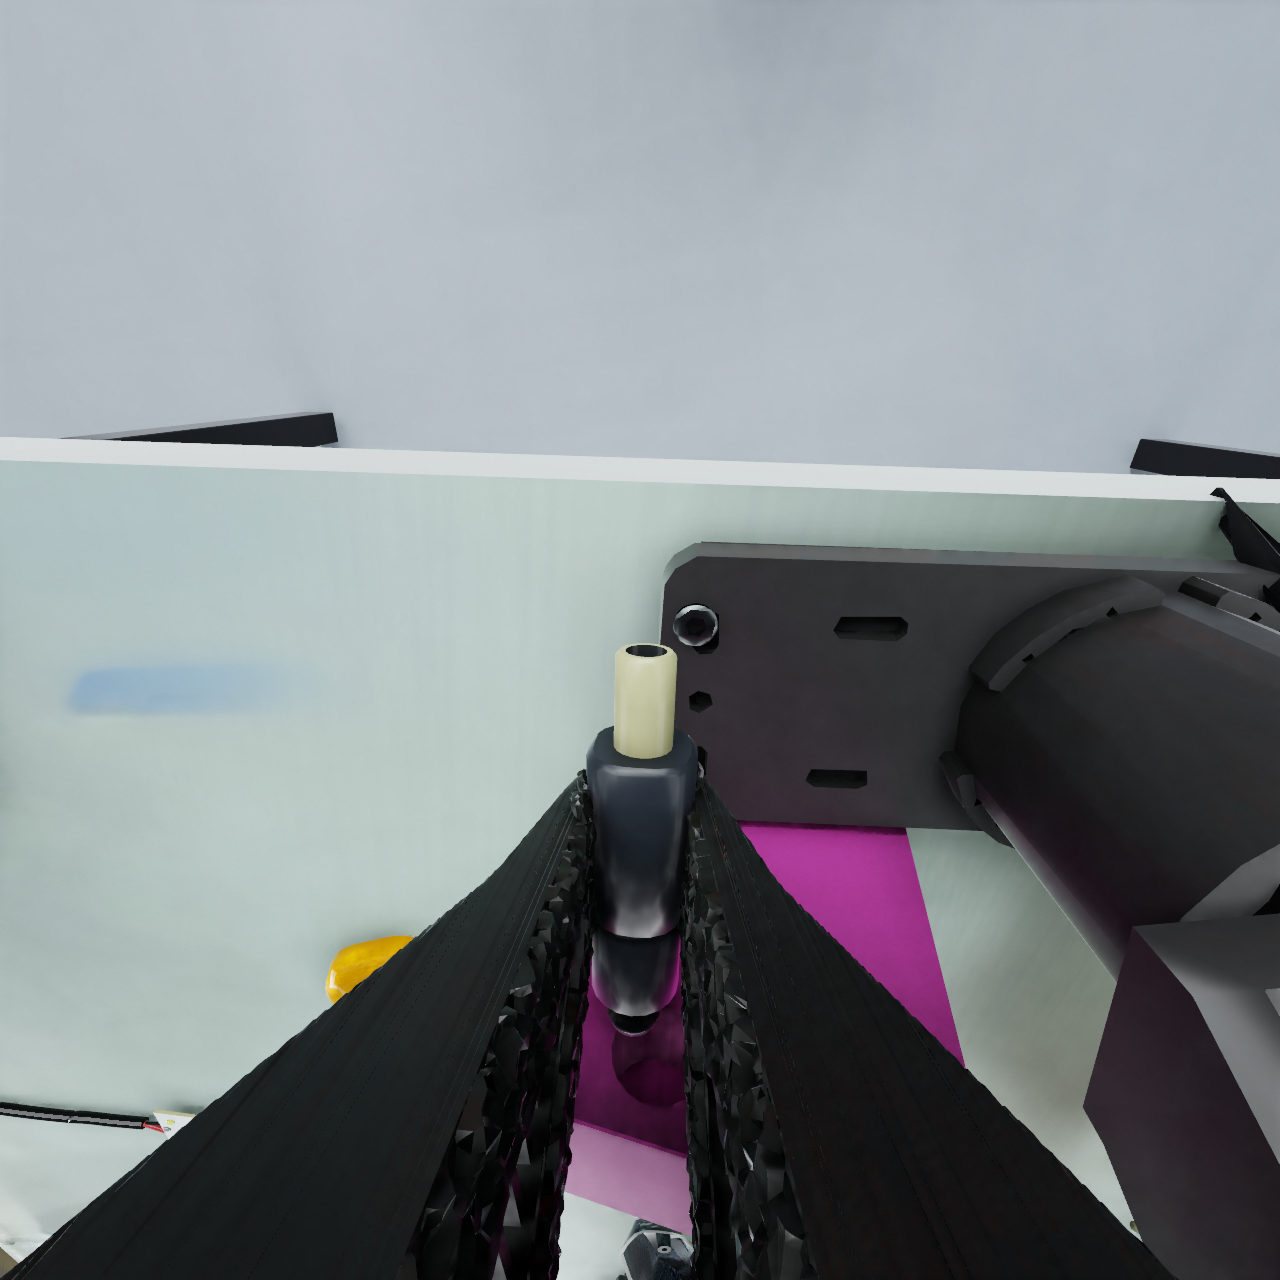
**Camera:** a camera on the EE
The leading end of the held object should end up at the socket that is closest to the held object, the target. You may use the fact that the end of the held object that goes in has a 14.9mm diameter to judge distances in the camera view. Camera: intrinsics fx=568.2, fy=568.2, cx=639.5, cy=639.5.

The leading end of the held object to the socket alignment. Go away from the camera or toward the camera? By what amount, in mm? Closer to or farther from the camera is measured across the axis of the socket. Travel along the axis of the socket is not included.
Toward, 4.0 mm

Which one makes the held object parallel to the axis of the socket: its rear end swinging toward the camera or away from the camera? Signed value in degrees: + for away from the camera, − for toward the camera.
-9

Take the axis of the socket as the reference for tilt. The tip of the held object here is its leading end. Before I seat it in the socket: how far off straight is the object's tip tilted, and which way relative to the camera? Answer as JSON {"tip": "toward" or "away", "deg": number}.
{"tip": "toward", "deg": 9}

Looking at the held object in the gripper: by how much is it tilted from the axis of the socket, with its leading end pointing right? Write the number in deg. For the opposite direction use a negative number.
1

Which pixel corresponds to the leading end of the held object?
(633, 1015)

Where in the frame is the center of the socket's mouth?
(658, 1052)

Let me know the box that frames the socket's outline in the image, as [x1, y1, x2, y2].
[611, 1005, 704, 1106]

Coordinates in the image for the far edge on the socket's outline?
(660, 1005)

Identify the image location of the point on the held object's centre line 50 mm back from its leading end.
(642, 760)

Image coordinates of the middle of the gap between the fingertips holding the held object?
(641, 800)

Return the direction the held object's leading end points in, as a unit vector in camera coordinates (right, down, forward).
[-0.03, 0.96, 0.27]

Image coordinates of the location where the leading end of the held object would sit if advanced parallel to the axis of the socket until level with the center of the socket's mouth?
(632, 1025)

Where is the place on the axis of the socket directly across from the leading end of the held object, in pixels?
(658, 1043)
